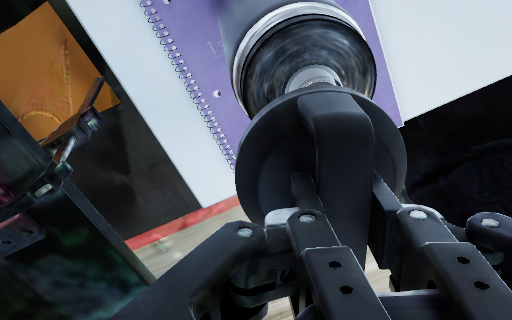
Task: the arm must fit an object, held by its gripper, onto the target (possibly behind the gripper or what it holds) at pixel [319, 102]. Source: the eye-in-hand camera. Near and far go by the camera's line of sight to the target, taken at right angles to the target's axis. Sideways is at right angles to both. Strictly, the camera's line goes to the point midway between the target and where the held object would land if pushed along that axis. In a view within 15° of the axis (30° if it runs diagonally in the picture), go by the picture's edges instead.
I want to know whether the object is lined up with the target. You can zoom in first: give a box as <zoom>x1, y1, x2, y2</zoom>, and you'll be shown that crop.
<zoom>140, 0, 420, 280</zoom>
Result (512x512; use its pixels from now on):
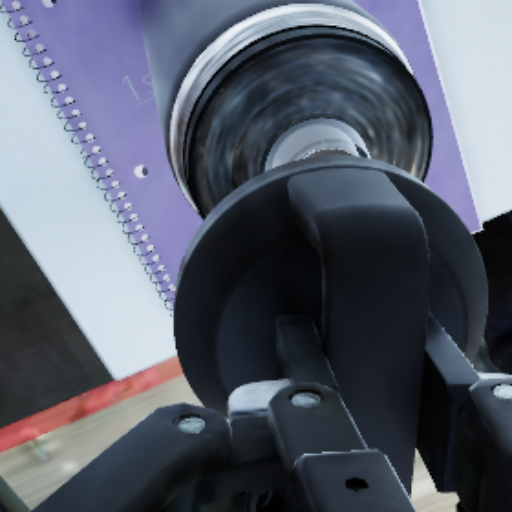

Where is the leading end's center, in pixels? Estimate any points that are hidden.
(323, 302)

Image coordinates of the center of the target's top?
(328, 187)

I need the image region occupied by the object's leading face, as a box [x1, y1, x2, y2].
[174, 155, 470, 431]

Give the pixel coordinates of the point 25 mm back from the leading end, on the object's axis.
(342, 343)

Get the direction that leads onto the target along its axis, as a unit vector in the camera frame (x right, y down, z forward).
[-0.12, -0.52, 0.85]

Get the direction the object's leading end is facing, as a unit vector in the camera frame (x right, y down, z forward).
[-0.05, -0.36, 0.93]

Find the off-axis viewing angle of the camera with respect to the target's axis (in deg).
28

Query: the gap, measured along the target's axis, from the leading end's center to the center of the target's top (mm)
33

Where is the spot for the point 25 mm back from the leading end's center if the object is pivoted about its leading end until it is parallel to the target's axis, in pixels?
(349, 359)

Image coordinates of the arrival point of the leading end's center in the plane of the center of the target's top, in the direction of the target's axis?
(296, 242)

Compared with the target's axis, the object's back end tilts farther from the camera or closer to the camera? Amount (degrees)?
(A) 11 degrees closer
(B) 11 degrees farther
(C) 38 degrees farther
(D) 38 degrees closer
A

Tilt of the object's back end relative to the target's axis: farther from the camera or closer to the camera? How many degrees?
11 degrees closer

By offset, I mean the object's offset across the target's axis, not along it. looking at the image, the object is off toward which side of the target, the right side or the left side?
the left side

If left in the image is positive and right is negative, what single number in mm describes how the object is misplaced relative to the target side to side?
+15 mm

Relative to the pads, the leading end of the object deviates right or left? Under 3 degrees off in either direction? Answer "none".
none

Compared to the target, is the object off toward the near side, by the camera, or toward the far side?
Toward the far side, 11 mm.

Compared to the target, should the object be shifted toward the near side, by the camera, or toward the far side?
Toward the near side, 11 mm.

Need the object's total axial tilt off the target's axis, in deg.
11
